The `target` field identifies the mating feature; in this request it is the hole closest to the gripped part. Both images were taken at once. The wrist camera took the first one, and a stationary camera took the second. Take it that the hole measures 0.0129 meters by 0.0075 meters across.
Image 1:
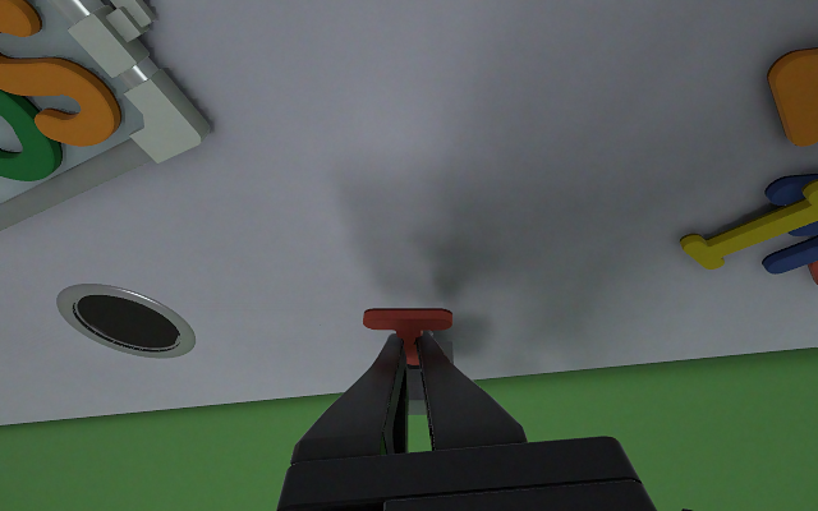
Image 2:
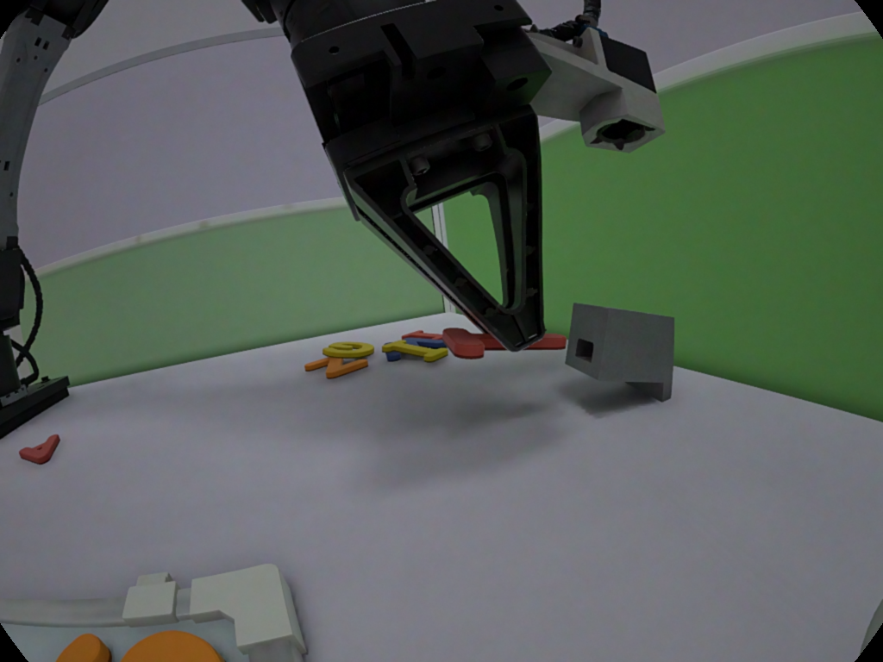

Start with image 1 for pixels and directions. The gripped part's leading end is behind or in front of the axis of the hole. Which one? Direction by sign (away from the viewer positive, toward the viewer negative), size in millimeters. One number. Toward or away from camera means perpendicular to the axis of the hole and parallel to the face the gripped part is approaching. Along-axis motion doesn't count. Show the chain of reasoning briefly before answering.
Image 1: leading end at (415, 360), hole at (421, 360)
Image 2: leading end at (564, 341), hole at (584, 349)
Let g be the gap along the axis, d the offset away from image 1's camera, and s the offset to the right in image 1
s ≈ -2.7 mm
In image 1 it looks 0.5 mm out along the axis: 0.29 g + 0.96 d + 0.02 s = 0.5
In image 2 it looks 7.5 mm out along the axis: 0.86 g - 0.02 d + 0.52 s = 7.5
Solving: g = 10.3 mm, d = -2.5 mm
Answer: -2.5
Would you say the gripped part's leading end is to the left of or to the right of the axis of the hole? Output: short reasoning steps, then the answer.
Leading end at (415, 360), hole at (421, 360)
Gap along the axis ≈ 10.4 mm
Pushed straight in, it lands at (416, 367)
Its miss has a component of 6.0 px to the left
Scale that way ≈ 2.22 px/mm
Offset = 6.0 / 2.22 = 2.7 mm
Answer: left
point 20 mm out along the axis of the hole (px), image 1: (418, 346)
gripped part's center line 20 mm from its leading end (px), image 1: (411, 341)
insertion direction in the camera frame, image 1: [0.08, 0.51, 0.86]
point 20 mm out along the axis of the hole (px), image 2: (538, 346)
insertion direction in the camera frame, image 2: [0.99, 0.08, 0.15]
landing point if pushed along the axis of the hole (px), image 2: (588, 343)
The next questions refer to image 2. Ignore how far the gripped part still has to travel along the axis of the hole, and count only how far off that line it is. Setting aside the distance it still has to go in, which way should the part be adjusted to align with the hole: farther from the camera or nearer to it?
Farther
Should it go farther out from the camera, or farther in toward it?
Farther out from the camera, 2.6 mm.
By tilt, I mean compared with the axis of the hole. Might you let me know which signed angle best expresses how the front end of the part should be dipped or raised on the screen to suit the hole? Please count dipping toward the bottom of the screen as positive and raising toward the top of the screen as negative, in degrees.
+5°
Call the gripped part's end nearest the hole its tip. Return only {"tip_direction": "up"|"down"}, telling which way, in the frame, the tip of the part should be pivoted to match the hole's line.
{"tip_direction": "down"}
